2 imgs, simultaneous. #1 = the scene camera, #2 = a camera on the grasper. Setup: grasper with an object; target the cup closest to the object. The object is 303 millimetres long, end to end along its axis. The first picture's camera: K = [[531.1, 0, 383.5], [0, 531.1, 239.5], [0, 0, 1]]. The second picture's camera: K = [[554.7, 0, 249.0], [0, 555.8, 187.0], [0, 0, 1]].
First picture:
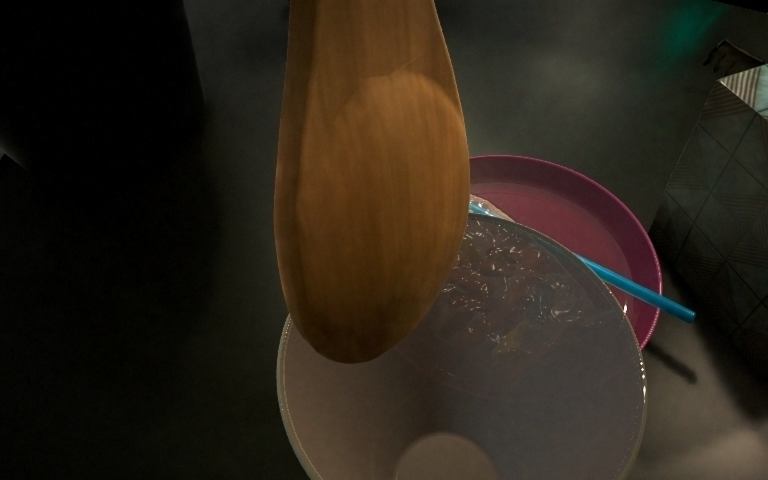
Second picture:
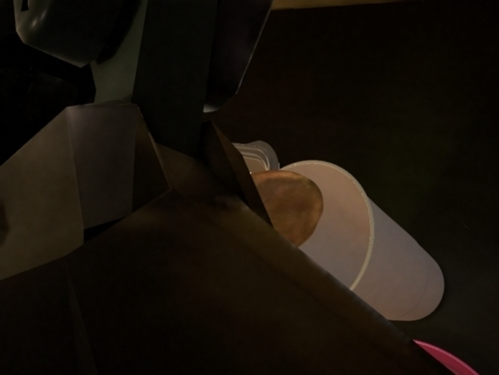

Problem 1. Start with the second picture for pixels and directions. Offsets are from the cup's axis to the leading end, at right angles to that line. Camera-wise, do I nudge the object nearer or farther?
farther

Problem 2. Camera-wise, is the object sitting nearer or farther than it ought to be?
nearer

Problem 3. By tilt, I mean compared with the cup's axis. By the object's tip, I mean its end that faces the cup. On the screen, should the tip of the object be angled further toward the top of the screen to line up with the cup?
No

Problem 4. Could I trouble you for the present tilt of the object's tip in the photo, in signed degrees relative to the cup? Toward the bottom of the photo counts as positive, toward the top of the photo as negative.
-8°

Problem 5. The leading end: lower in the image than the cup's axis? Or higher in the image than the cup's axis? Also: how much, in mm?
Higher, 12.2 mm

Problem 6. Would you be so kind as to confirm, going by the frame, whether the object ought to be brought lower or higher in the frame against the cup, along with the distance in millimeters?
Lower, 12.2 mm

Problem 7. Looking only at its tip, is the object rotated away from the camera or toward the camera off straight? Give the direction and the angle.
Away from the camera, 9°

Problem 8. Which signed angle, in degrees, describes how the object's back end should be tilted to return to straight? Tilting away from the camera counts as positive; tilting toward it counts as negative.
+9°

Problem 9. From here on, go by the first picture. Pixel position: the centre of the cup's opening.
(453, 350)

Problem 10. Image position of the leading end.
(387, 341)

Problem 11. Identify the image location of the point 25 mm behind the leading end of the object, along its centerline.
(378, 274)

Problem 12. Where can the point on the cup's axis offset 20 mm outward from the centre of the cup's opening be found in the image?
(455, 315)

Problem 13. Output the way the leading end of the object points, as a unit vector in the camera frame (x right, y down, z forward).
[0.09, 0.75, 0.66]

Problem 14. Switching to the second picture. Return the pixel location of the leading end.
(314, 220)

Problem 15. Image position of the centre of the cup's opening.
(297, 235)

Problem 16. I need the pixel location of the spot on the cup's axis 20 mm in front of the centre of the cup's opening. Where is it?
(279, 227)

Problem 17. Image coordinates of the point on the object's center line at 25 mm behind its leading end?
(294, 218)

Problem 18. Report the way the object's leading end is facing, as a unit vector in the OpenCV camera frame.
[0.55, 0.11, 0.83]

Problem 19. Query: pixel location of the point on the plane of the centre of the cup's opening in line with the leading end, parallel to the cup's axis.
(321, 224)

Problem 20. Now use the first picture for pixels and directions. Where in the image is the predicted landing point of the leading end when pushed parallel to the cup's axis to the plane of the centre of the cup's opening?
(390, 354)
